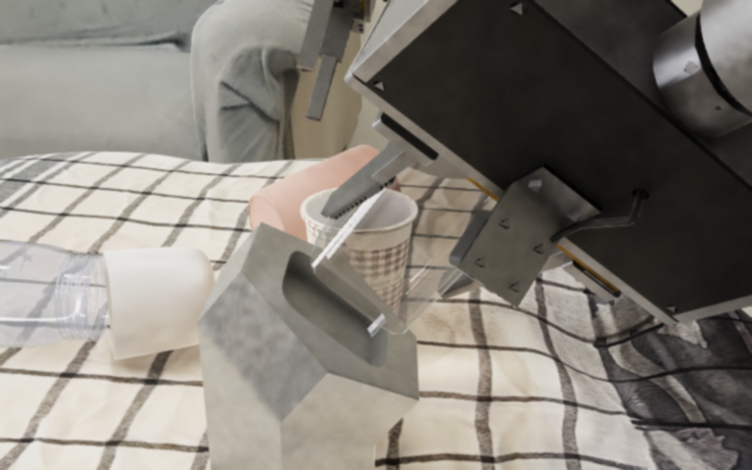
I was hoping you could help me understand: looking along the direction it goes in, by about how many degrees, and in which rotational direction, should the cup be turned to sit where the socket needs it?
3° counterclockwise

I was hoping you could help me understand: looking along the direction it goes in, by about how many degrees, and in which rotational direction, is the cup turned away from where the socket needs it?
3° clockwise
